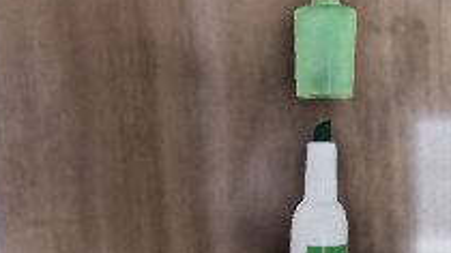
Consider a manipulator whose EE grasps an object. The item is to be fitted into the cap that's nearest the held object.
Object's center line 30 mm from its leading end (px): (322, 223)

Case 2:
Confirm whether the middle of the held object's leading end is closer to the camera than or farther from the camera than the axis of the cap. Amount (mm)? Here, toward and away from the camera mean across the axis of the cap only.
Hard to tell from this view: probably between 14.0 mm closer and 15.0 mm farther. I'd look again from closer, or from another side.
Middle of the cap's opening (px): (324, 96)
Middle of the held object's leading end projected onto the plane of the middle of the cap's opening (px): (325, 97)
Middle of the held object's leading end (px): (325, 119)

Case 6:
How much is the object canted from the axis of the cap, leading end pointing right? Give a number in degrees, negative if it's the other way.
+0.7
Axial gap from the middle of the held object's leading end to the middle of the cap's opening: 6.3 mm
